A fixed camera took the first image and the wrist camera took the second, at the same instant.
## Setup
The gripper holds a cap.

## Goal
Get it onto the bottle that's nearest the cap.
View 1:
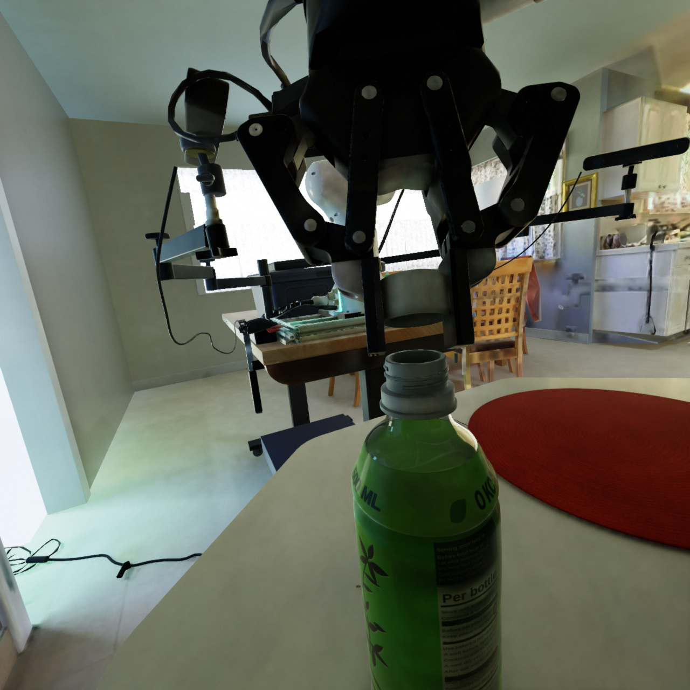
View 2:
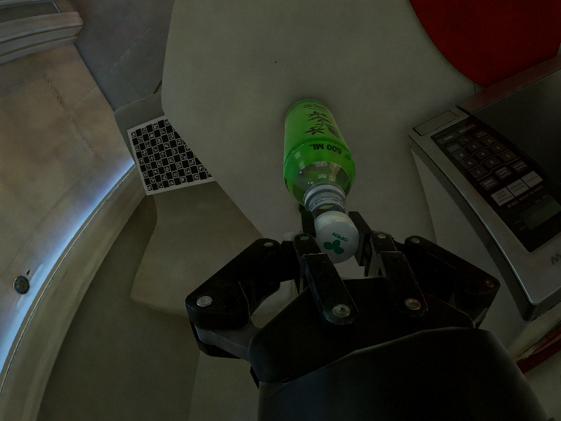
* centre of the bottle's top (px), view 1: (414, 356)
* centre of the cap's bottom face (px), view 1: (415, 320)
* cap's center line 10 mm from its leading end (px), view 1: (412, 297)
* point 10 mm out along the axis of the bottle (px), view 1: (413, 333)
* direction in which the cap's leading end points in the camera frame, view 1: [0.07, 0.99, -0.16]
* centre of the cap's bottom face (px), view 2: (331, 231)
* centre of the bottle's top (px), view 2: (327, 217)
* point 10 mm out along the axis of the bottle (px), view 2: (329, 226)
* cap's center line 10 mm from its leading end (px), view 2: (334, 238)
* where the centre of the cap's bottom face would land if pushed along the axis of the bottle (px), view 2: (329, 216)
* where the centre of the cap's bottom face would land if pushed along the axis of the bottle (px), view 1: (417, 356)
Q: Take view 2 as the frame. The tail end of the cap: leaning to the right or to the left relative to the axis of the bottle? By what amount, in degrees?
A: 5° right
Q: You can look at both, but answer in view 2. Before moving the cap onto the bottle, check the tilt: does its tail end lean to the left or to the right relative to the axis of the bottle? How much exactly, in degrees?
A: 5° right
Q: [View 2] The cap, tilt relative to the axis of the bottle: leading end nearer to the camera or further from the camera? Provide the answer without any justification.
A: further
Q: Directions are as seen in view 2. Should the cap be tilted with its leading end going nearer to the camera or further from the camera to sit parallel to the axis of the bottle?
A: nearer
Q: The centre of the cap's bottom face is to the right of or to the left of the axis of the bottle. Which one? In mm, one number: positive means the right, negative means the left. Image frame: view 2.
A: 1.0
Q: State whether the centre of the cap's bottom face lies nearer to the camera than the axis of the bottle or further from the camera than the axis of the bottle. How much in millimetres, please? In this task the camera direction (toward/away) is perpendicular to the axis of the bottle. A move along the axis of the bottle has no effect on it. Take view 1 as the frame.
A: 0.4 mm further
